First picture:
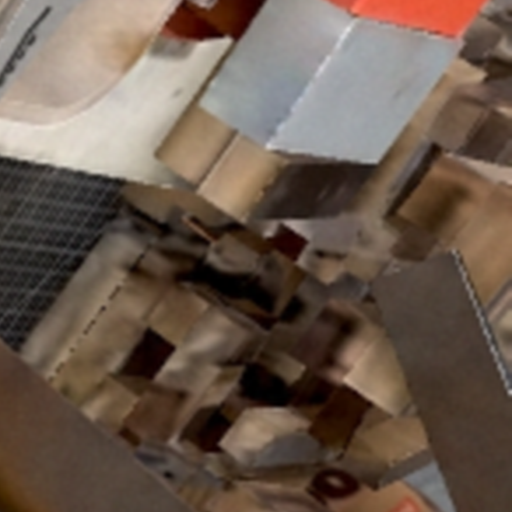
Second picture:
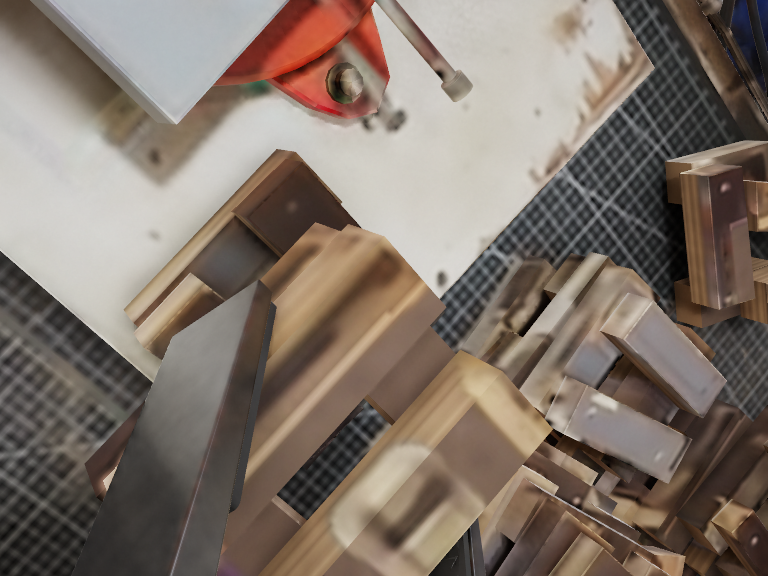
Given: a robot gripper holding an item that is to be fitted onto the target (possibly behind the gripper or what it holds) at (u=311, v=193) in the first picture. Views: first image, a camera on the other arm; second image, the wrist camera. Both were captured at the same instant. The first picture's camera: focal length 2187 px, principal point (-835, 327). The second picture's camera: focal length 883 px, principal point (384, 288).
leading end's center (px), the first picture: (405, 261)
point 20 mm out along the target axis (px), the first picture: (367, 229)
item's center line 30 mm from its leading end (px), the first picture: (496, 320)
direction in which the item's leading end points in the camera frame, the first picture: [-0.51, -0.58, 0.63]
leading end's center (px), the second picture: (295, 423)
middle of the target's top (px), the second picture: (260, 380)
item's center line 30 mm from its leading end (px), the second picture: (347, 473)
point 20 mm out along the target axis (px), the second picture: (284, 403)
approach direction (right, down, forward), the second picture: [-0.42, -0.19, 0.89]
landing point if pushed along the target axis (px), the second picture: (251, 380)
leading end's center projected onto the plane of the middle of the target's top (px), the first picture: (305, 196)
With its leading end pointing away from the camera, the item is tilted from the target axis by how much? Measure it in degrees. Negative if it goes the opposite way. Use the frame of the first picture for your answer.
-1
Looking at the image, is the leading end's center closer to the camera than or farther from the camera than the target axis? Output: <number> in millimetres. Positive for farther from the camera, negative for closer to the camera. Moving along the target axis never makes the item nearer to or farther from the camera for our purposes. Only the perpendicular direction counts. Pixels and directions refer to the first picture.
-1.7
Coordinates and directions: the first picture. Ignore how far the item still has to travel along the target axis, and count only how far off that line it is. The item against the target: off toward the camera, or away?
toward the camera
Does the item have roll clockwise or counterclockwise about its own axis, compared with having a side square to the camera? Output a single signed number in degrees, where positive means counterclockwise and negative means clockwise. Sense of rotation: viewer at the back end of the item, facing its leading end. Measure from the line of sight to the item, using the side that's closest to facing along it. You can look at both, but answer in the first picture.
9
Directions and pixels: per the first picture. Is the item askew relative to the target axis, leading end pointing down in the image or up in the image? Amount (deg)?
0 degrees
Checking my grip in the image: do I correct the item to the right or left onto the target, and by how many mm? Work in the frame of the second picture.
Right, 2.5 mm
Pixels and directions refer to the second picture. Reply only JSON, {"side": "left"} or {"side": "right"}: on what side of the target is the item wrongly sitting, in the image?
{"side": "left"}
